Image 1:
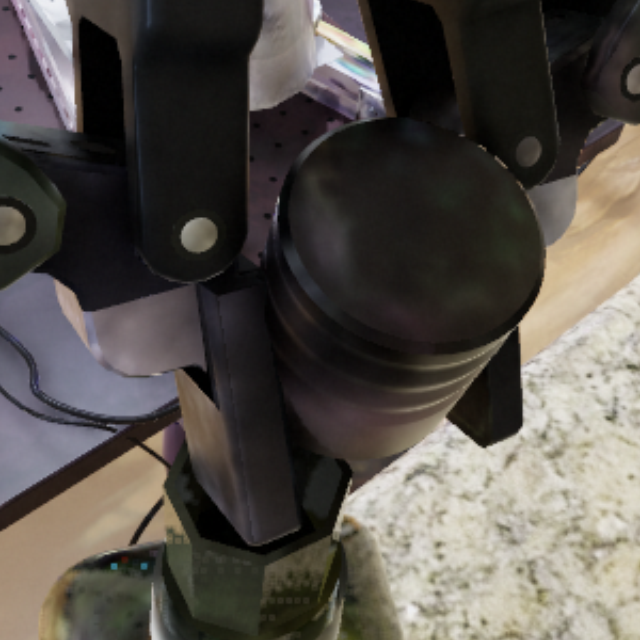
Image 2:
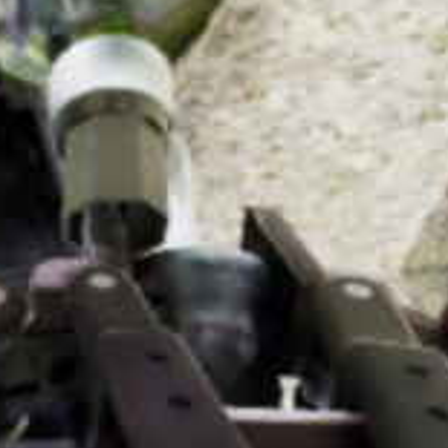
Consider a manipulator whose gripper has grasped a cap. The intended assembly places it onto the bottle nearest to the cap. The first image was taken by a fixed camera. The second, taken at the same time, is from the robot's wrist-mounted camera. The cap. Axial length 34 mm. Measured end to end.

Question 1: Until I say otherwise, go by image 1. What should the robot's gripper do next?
Swing the cap's rear end 7 deg left and 9 deg away from the camera, pivoting on its leading end. Move the cap 10.0 mm left and 12.6 mm towards the camera. Then push it straight on.
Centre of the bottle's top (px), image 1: [260, 479]
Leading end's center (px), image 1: [351, 353]
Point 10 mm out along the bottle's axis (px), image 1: [263, 442]
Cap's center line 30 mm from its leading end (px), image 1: [409, 243]
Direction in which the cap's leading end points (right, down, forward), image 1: [-0.34, 0.48, 0.81]
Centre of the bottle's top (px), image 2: [114, 230]
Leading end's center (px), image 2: [190, 275]
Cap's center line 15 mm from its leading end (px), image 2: [195, 344]
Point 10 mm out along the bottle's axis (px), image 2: [114, 266]
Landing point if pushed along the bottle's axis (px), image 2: [185, 219]
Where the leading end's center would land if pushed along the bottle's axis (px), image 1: [341, 410]
